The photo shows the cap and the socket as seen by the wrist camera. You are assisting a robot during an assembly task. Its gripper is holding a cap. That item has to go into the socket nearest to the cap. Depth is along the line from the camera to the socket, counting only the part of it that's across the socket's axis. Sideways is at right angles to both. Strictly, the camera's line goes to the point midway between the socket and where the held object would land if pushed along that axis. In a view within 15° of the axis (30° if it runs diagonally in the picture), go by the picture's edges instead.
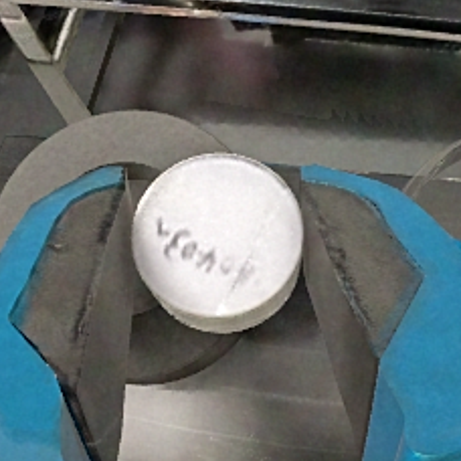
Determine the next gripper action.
Shift the cap 20.8 mm left and 22.3 mm away from the camera. Then guide it straight in.
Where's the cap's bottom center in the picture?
[222, 255]
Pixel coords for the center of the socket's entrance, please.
[117, 236]
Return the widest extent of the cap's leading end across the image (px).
156 px
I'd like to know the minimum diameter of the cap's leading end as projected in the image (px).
149 px
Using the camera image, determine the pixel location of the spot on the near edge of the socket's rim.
[160, 304]
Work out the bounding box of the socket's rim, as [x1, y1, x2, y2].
[41, 162, 199, 317]
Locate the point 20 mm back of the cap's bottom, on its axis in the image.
[217, 236]
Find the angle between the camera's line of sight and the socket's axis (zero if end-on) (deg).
22.1 degrees
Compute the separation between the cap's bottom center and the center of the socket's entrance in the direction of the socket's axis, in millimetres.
4.7 mm
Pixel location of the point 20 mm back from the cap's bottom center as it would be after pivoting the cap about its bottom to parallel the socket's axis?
[215, 234]
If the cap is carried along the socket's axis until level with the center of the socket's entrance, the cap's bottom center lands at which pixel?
[224, 259]
